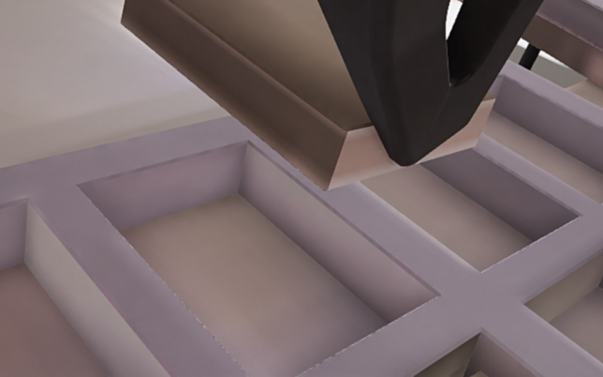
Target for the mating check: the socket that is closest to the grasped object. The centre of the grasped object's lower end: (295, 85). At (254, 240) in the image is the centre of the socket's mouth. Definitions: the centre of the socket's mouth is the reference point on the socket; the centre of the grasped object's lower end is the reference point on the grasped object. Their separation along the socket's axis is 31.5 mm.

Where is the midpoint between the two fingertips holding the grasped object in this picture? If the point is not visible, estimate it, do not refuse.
(302, 62)
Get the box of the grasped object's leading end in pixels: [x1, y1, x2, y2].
[118, 15, 476, 193]
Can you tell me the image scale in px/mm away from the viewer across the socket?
3.4
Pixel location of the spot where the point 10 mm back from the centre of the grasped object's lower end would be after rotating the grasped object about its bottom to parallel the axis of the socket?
(307, 31)
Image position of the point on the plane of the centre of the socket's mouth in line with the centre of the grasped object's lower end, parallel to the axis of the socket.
(262, 234)
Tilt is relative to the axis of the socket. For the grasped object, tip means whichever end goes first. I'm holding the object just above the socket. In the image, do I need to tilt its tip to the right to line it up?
Yes
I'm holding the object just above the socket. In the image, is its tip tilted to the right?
No
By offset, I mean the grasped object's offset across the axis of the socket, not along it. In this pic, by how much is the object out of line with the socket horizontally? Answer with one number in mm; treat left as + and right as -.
-1.2 mm
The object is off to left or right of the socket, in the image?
Right
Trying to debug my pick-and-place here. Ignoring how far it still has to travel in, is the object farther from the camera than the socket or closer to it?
Farther
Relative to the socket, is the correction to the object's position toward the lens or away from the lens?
Toward the lens
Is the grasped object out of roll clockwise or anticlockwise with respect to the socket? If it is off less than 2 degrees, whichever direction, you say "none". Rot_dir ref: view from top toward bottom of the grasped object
none
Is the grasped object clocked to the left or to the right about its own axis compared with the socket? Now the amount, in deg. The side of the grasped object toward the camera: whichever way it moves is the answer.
Right, 1 degree
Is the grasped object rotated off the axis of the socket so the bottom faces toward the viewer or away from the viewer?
Toward
